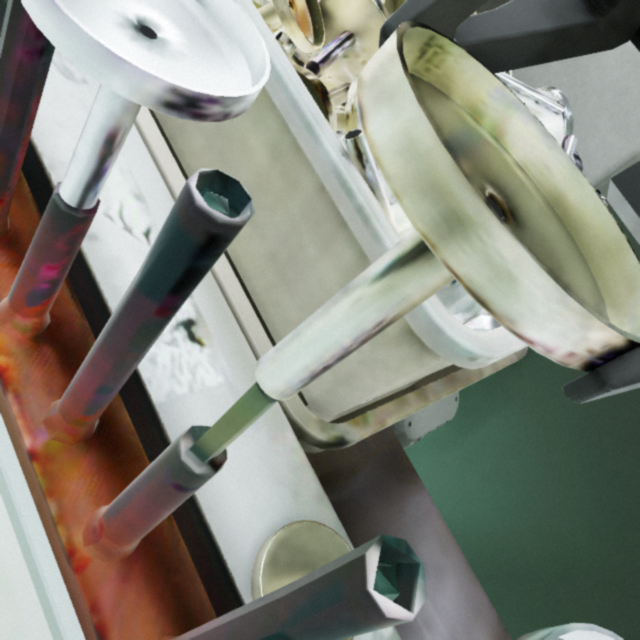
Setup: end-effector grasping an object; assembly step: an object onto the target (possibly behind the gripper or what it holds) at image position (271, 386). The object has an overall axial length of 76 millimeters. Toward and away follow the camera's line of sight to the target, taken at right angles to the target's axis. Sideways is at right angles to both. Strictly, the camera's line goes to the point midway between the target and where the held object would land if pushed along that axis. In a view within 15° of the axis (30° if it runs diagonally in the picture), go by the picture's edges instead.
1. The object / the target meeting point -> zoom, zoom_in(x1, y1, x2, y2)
zoom_in(200, 320, 340, 460)
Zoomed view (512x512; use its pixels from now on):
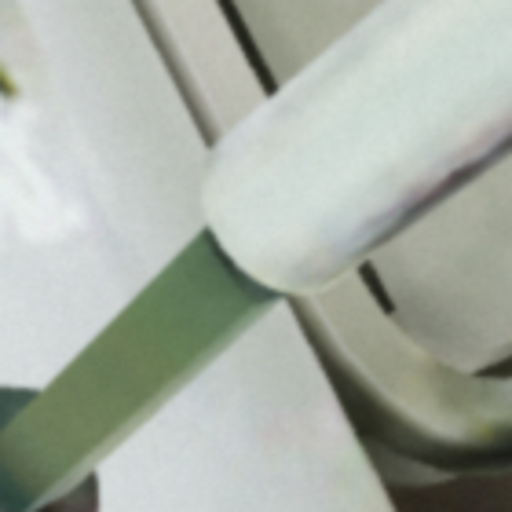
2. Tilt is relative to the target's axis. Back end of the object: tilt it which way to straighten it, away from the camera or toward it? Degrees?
Toward the camera, 4°
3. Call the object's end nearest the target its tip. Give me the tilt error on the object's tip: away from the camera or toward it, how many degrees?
Toward the camera, 4°
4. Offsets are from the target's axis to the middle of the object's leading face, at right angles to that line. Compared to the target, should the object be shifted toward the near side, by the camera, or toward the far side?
Toward the far side, 2.5 mm.
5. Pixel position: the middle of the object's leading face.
(277, 210)
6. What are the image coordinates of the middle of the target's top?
(262, 244)
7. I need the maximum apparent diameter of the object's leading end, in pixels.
183
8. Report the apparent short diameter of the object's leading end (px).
127
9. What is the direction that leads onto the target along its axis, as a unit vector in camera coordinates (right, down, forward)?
[-0.56, 0.51, 0.65]
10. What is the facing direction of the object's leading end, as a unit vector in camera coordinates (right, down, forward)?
[-0.62, 0.51, 0.60]
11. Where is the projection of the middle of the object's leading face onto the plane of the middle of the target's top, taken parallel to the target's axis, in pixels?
(232, 250)
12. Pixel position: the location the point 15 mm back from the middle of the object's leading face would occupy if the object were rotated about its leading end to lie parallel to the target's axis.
(400, 105)
